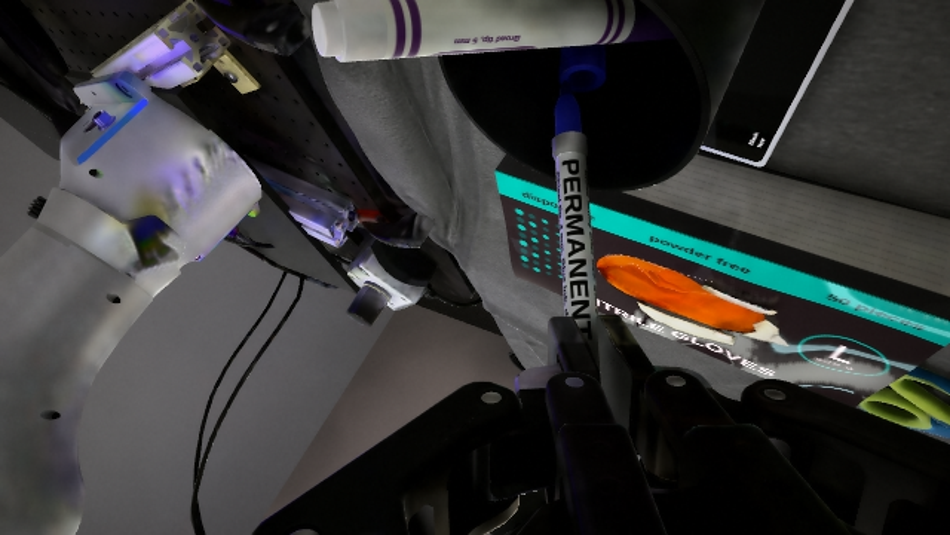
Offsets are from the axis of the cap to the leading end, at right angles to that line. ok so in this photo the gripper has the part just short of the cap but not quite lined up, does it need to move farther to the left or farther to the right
farther to the right

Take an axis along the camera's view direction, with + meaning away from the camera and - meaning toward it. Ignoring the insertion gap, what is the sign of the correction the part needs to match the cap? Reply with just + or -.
+

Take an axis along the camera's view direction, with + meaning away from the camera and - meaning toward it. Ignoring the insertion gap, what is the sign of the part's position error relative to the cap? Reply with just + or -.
-

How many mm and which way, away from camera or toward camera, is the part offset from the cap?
1.6 mm toward the camera.

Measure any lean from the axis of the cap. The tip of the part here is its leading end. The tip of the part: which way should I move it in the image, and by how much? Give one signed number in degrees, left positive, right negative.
-4°
